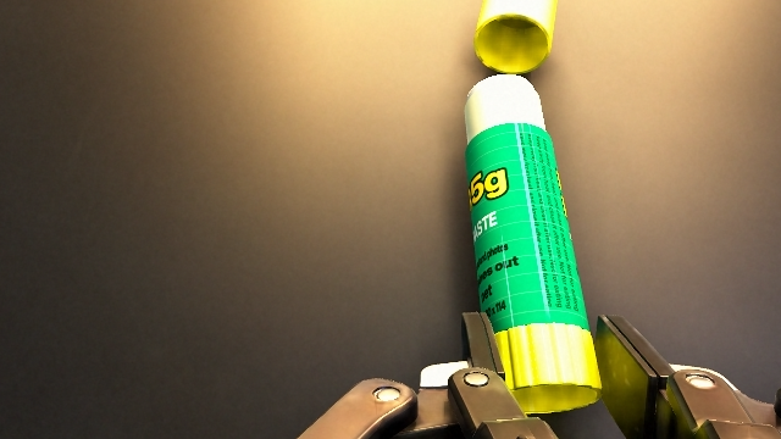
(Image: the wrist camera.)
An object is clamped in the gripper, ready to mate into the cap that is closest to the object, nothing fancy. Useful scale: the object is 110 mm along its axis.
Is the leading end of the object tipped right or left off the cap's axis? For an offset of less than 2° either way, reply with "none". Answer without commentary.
left
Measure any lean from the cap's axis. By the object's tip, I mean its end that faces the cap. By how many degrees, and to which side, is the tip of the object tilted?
15° to the left
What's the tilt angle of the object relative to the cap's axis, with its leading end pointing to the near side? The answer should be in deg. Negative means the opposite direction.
+1
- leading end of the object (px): (500, 97)
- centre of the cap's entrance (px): (511, 45)
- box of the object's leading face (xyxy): [466, 73, 534, 120]
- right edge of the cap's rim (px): (547, 51)
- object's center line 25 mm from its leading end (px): (508, 151)
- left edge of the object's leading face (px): (466, 98)
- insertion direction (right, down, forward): [0.24, -0.82, 0.52]
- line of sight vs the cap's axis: 41°
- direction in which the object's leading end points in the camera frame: [-0.01, -0.85, 0.53]
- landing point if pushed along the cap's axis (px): (511, 43)
